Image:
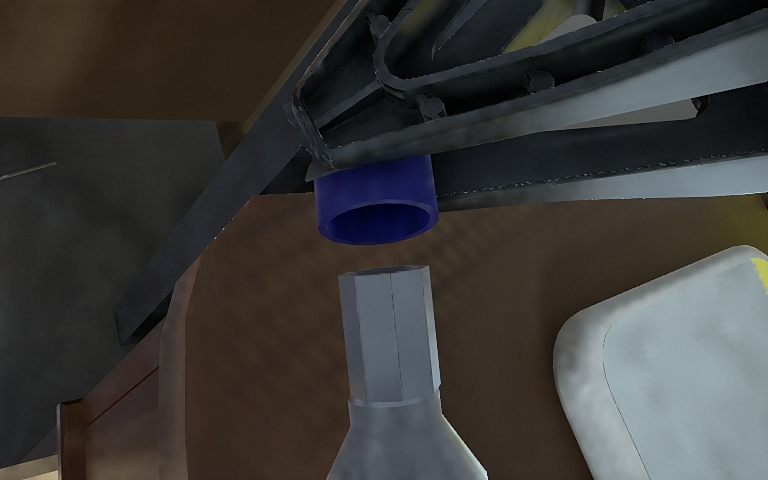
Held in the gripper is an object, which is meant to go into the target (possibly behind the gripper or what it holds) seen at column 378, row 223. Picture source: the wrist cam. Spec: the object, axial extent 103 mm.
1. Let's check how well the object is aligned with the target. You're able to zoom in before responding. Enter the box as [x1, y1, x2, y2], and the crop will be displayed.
[170, 90, 560, 480]
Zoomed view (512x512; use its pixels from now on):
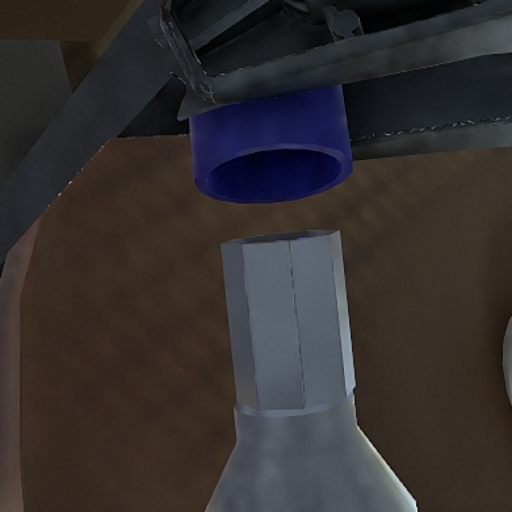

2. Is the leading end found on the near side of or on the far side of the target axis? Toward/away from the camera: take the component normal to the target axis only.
far side

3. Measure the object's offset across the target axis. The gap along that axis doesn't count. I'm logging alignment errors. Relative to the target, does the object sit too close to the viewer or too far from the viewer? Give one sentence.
It sits too far from the viewer.

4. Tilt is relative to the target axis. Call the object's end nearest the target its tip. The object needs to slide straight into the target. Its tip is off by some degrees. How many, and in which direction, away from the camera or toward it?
21.8 degrees, toward the camera.

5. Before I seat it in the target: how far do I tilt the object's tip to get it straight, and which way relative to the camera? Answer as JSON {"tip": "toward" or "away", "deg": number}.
{"tip": "away", "deg": 21.8}

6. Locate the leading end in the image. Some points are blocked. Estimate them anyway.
(280, 236)

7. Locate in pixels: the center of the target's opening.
(274, 175)

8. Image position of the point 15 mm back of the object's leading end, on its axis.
(294, 365)

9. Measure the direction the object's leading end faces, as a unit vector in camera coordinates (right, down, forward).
[-0.11, -0.99, -0.04]

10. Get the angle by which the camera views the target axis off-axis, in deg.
68.9

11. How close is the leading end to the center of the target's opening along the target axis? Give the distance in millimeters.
5.8 mm

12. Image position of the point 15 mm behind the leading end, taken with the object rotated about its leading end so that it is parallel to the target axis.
(294, 367)

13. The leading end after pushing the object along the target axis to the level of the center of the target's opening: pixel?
(275, 189)

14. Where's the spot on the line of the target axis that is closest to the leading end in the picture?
(279, 224)
